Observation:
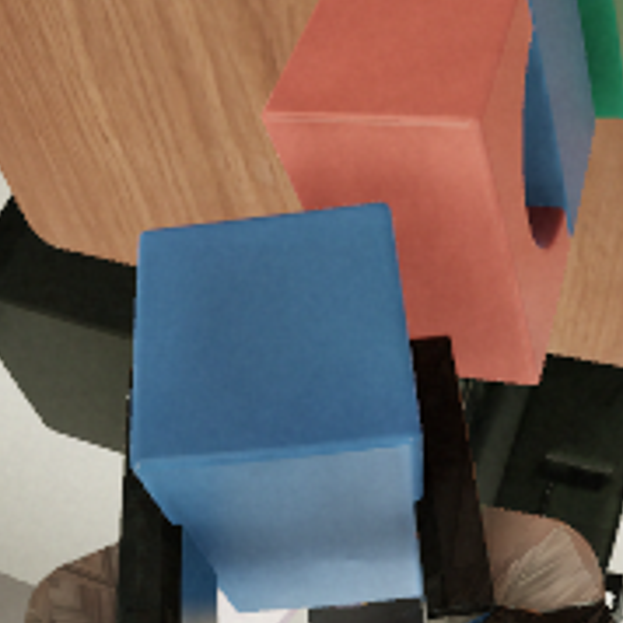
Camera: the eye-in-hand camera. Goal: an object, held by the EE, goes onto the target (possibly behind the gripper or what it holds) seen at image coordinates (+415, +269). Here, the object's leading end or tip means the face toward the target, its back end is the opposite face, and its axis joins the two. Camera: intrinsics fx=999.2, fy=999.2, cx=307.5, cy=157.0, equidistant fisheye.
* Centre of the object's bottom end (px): (294, 342)
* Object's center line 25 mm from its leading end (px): (306, 515)
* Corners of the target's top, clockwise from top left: (253, 114), (479, 121), (540, 389), (370, 368)
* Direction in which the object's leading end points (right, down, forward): [-0.07, -0.76, 0.65]
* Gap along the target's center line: 16.0 mm
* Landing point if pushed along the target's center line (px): (331, 251)

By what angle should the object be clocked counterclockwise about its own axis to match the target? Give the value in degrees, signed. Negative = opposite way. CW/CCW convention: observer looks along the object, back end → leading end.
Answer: 11

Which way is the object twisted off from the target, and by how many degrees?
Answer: Clockwise, 11°

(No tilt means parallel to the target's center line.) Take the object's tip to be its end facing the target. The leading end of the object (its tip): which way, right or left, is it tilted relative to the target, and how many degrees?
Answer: Left, 23°

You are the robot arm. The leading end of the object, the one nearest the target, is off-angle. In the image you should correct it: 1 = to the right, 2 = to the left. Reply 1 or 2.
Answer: 1

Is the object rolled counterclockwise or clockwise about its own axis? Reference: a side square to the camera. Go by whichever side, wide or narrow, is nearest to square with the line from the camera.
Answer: Counterclockwise

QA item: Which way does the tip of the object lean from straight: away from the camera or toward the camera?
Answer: The tip leans 4° away from the camera.

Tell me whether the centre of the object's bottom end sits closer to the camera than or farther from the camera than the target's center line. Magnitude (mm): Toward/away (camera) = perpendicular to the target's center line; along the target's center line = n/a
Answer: Farther, 3.1 mm

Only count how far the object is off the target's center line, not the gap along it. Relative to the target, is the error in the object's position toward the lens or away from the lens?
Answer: Away from the lens
